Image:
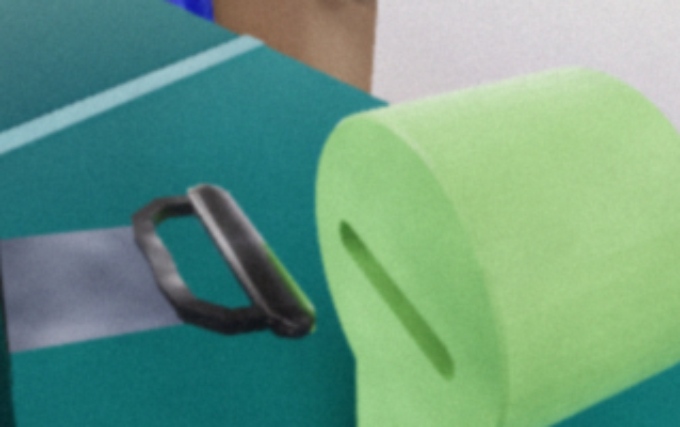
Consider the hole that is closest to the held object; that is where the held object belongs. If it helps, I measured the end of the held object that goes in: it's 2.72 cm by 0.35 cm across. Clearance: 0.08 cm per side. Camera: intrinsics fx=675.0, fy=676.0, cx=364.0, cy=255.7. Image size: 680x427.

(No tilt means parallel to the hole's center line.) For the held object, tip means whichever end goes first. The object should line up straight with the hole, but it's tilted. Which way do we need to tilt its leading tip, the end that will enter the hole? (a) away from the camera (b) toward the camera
b
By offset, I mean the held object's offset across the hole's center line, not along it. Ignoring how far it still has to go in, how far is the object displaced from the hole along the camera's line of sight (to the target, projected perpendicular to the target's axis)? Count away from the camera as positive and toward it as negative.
-8.0 mm
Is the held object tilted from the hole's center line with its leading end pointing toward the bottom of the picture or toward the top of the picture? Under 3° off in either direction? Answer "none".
Down
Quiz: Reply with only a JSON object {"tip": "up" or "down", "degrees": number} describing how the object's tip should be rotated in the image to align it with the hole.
{"tip": "up", "degrees": 6}
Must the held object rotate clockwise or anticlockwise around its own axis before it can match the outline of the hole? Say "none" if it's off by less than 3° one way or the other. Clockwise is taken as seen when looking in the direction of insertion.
Clockwise
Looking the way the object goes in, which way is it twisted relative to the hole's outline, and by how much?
Counterclockwise, 4°
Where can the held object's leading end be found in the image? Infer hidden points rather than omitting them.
[265, 249]
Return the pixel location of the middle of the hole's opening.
[390, 293]
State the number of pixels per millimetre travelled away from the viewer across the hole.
3.2
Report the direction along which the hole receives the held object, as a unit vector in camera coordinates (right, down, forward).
[0.88, -0.28, 0.38]
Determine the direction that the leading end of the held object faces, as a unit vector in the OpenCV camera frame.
[0.85, -0.16, 0.50]
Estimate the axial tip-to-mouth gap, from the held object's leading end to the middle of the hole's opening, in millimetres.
15.9
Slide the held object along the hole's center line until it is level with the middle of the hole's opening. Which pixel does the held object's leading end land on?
[393, 211]
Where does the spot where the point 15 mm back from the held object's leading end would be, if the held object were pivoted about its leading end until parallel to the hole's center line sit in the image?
[122, 292]
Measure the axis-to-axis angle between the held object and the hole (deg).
10
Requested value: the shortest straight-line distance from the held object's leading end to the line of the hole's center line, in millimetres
12.3
